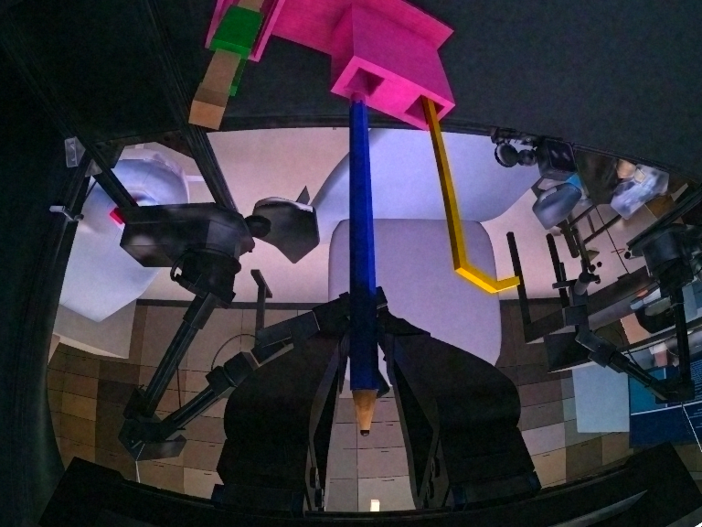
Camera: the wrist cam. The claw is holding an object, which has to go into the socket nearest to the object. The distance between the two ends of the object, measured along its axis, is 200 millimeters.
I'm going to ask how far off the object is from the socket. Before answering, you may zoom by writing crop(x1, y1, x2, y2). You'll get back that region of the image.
crop(320, 30, 420, 130)
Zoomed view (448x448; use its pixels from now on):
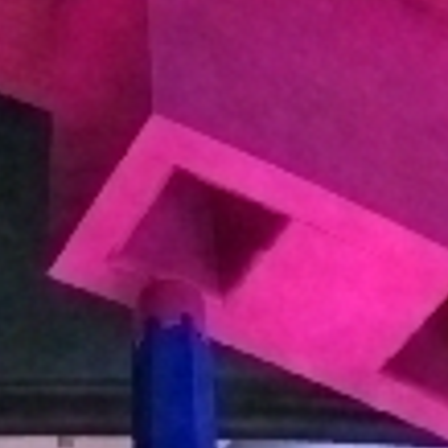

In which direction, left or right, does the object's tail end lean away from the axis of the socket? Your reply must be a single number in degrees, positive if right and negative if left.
0

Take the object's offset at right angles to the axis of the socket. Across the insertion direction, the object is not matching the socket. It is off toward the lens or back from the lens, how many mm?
Back from the lens, 7.3 mm.

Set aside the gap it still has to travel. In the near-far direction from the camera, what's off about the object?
It's too far from the camera.

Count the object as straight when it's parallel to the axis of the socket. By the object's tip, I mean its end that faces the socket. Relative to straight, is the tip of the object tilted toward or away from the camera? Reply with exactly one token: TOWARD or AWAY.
AWAY

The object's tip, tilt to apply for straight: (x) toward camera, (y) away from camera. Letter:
x

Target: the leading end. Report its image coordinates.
(170, 303)

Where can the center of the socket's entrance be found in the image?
(198, 238)

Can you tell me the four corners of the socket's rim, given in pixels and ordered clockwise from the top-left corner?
(172, 166), (290, 218), (222, 305), (108, 260)

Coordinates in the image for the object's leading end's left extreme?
(135, 305)

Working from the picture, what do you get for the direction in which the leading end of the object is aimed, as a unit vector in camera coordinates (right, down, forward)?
[0.00, -0.88, 0.48]

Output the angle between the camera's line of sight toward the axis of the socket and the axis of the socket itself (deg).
37°

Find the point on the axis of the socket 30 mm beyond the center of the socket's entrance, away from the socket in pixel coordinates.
(207, 367)

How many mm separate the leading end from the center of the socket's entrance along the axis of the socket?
6.6 mm

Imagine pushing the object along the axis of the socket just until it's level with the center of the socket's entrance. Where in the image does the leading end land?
(169, 276)

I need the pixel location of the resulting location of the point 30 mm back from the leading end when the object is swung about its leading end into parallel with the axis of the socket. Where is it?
(176, 438)
